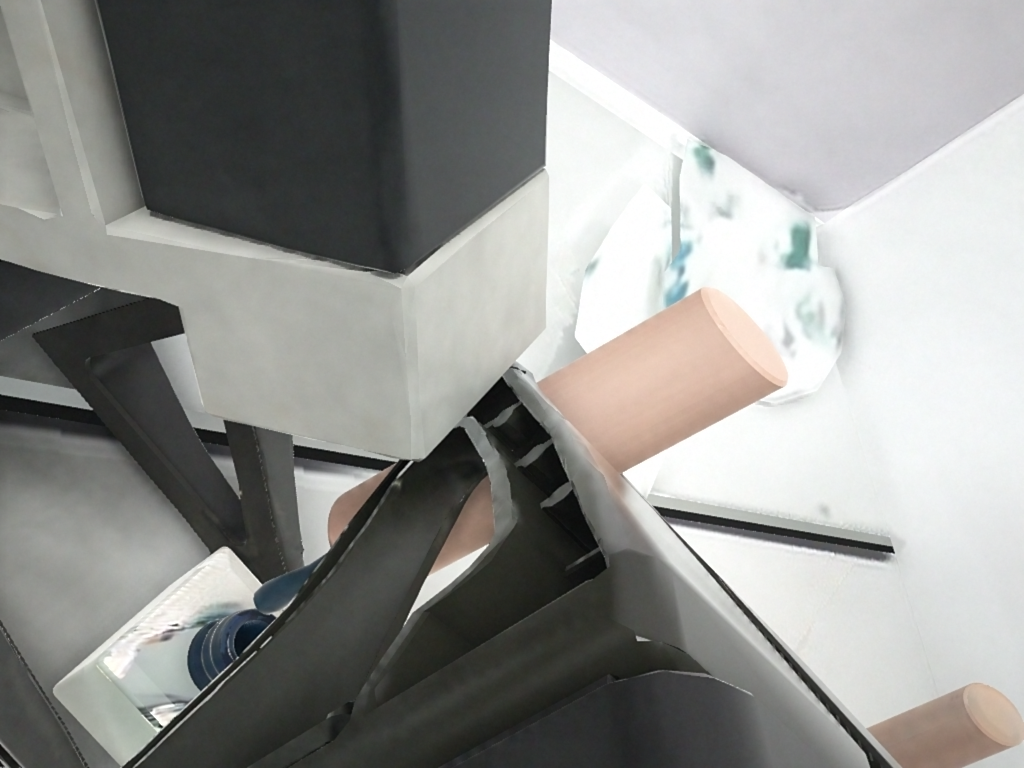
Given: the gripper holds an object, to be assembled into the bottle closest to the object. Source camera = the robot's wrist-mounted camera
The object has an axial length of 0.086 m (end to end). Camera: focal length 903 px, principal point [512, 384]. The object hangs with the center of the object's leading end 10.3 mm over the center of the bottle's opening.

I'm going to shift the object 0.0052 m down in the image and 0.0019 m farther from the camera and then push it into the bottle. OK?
No. Swing the object's back end 13° closer to the camera, pivoting on its leading end. Then make that move, and push it straight in.
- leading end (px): [261, 603]
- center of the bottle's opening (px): [258, 642]
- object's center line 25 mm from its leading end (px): [370, 542]
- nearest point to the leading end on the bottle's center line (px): [286, 627]
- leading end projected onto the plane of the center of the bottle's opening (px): [233, 619]
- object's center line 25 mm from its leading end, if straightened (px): [340, 556]
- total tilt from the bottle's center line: 13°
